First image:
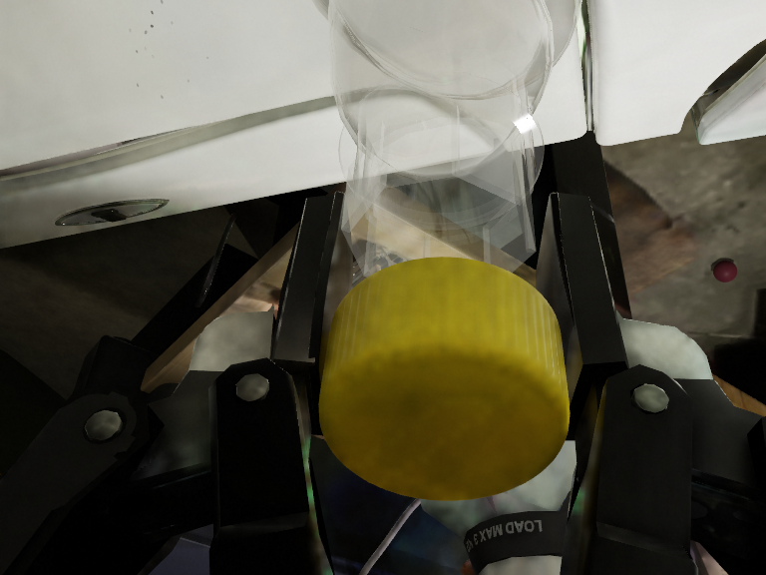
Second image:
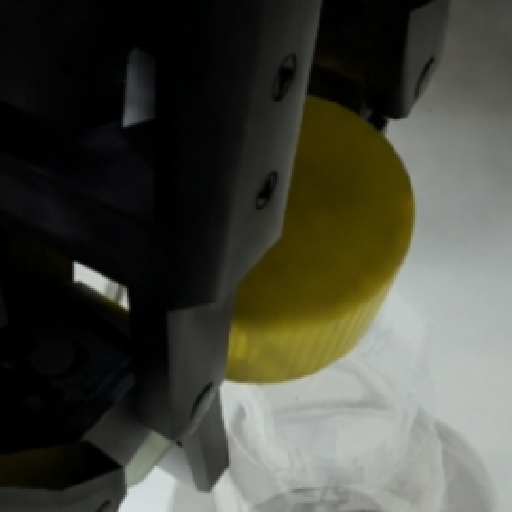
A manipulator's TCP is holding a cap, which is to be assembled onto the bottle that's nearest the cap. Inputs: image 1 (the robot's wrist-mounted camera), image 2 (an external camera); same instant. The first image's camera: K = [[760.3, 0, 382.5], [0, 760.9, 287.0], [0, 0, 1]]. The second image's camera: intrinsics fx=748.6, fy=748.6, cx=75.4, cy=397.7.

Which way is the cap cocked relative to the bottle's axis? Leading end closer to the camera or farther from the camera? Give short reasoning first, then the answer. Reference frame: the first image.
Leading end at (443, 345)
10 mm back along its center line: (443, 395)
If it were straight, that would be at (443, 402)
The difference has a component of 6.5 px closer to the camera
At about 3.56 px/mm, that's 6.5 / 3.56 = 1.8 mm
Its rear end leans asin(1.8 / 10) = 10° that way, so its leading end points farther from the camera
Final answer: Farther
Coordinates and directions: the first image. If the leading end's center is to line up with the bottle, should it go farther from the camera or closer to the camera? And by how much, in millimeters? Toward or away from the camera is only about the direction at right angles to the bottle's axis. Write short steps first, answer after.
The first image: leading end at (443, 345), bottle at (439, 240)
The second image: leading end at (253, 270), bottle at (328, 338)
Let g be the gap along the axis, d the offset away from the first image's camera, and s the offset to the right in the first image
s ≈ 0.8 mm
In the first image it looks 15.8 mm out along the axis: 0.74 g + 0.67 d = 15.8
In the second image it looks -10.3 mm across the axis (right is positive): -0.9 d - 0.43 s = -10.3
Solving: g = 11.3 mm, d = 11.1 mm
Final answer: Closer, 11.1 mm
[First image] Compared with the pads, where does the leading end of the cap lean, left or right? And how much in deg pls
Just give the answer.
Right, 1 degree
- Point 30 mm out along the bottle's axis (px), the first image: (437, 419)
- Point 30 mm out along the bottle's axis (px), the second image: (334, 199)
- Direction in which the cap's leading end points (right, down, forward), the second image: [0.12, 0.37, 0.92]
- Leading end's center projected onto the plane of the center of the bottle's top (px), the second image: (257, 314)
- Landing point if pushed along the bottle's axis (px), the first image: (444, 286)
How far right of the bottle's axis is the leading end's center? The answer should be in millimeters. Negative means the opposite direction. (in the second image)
-9.9
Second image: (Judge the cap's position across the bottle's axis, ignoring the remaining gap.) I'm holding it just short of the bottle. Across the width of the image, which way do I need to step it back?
To the right.
